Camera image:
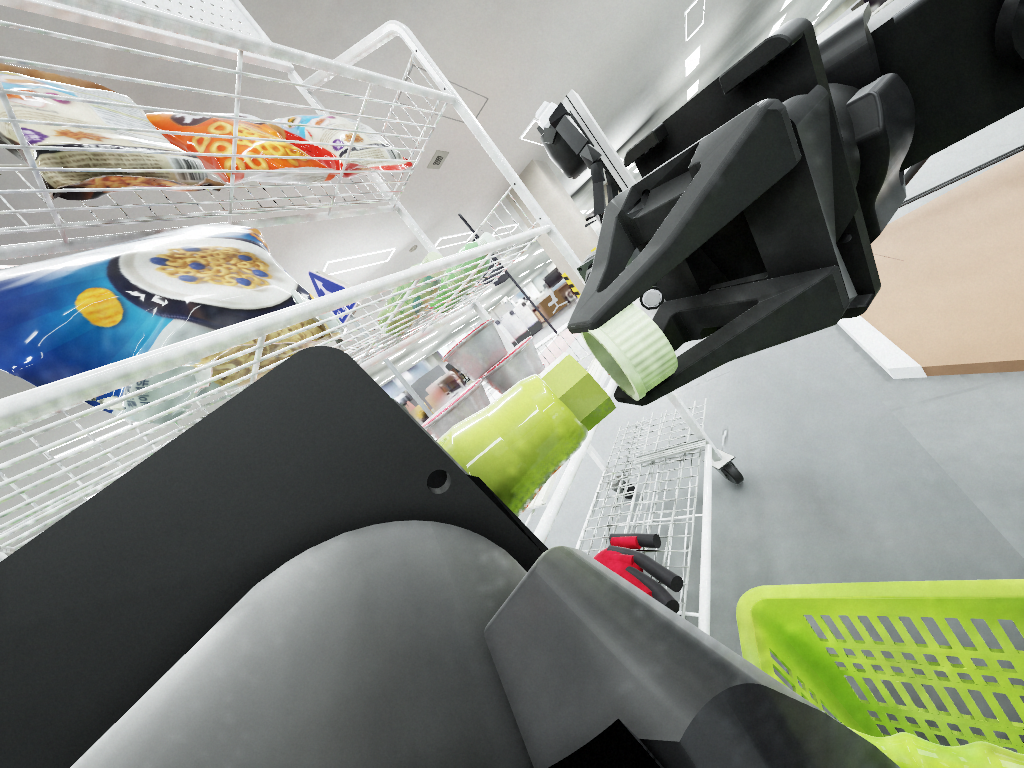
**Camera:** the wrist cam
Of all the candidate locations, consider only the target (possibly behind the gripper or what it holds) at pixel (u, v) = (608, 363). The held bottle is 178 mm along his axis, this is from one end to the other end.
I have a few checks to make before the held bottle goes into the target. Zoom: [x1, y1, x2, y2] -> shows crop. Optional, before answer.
[450, 240, 720, 510]
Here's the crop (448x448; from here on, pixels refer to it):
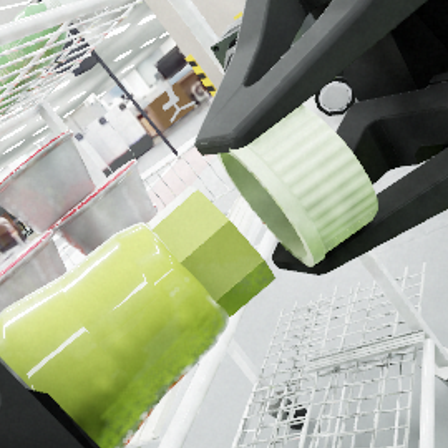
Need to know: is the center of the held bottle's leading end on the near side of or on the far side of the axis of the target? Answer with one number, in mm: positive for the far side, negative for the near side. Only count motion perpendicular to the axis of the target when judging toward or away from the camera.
1.2
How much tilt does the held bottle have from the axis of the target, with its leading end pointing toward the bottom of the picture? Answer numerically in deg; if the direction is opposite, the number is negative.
-4
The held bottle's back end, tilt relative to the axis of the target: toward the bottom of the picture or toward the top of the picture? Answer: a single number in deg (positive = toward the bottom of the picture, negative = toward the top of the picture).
4
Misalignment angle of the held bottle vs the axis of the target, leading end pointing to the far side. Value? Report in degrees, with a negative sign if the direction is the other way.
0
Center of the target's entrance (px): [262, 204]
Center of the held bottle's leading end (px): [231, 230]
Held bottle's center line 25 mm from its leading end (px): [144, 307]
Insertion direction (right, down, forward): [0.79, -0.61, -0.11]
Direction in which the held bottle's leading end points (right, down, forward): [0.74, -0.67, -0.10]
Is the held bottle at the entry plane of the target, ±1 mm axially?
No
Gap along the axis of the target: 8.2 mm
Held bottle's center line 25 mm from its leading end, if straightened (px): [138, 300]
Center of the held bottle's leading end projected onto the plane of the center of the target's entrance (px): [263, 206]
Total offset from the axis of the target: 1.3 mm
